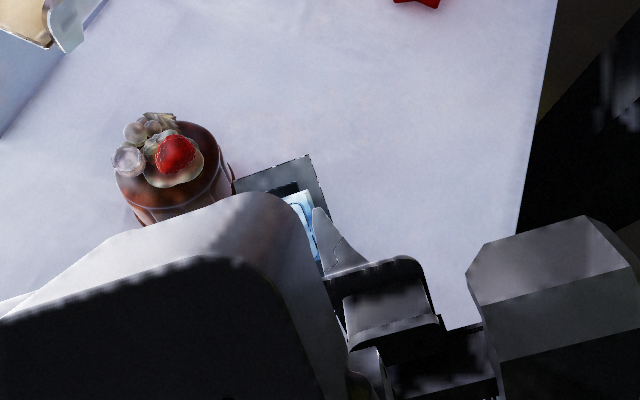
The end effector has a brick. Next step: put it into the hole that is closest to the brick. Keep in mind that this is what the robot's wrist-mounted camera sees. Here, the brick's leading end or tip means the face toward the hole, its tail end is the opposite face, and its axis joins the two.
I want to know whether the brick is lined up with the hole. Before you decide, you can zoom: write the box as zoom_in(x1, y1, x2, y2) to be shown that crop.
zoom_in(210, 120, 390, 300)
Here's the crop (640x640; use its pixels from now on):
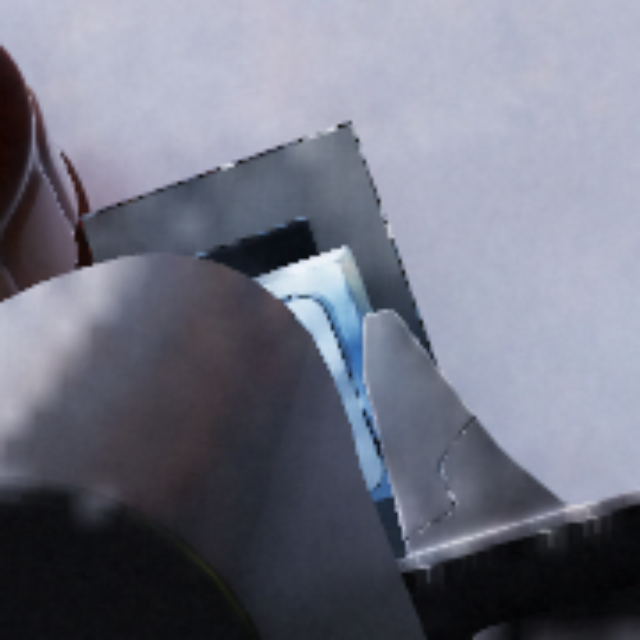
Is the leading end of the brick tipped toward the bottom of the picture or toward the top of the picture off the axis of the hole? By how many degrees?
Can't tell exactly from this view: probably between 41° up and 4° up. A closer look or another angle would help.
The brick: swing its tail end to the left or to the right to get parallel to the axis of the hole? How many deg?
Unclear from this view: probably between 12° left and 25° right. I'd look again from closer, or from another side.
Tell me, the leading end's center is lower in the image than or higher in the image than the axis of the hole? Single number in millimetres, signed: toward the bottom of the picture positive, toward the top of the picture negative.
+2
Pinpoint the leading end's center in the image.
(333, 374)
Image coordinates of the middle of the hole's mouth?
(283, 354)
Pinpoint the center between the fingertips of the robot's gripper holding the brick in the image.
(312, 368)
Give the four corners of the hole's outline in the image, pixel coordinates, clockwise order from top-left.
(179, 260), (305, 215), (388, 448), (262, 493)
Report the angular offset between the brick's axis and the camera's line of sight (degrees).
16°
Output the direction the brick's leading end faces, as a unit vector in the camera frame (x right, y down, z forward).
[0.11, -0.18, 0.98]
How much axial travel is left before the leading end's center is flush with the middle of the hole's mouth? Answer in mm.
Can't tell exactly from nearly end-on: roughly 0 to 9 mm. A side view would settle it.
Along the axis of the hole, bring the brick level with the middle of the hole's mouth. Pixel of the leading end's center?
(335, 371)
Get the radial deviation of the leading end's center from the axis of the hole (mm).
7 mm
